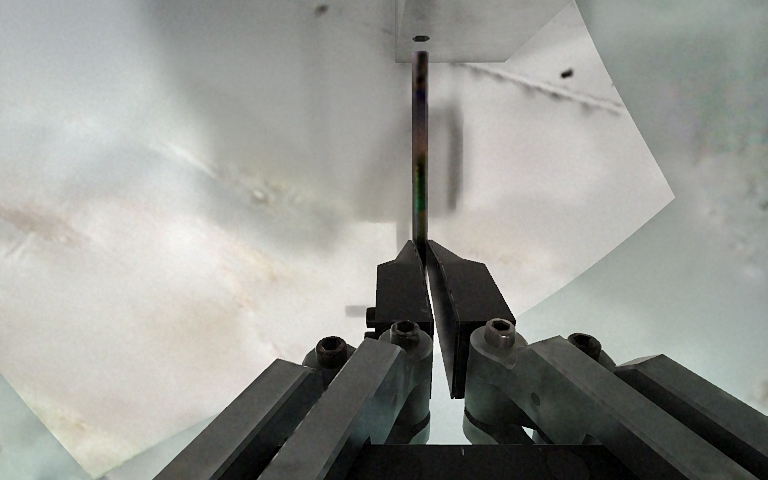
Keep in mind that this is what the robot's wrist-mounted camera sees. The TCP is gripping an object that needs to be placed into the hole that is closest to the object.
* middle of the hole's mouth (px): [421, 38]
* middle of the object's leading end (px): [420, 52]
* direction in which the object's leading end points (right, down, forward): [-0.02, -0.98, -0.19]
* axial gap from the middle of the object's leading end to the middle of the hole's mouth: 5 mm
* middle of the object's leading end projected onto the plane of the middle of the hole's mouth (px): [420, 35]
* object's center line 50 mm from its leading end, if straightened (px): [419, 210]
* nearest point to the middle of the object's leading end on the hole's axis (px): [420, 55]

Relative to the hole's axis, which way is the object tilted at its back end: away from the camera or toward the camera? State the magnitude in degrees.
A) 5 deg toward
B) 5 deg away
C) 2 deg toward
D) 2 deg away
D

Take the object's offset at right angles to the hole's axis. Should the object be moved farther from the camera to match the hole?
Yes

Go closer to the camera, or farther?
Farther.

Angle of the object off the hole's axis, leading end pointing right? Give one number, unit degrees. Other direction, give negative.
0
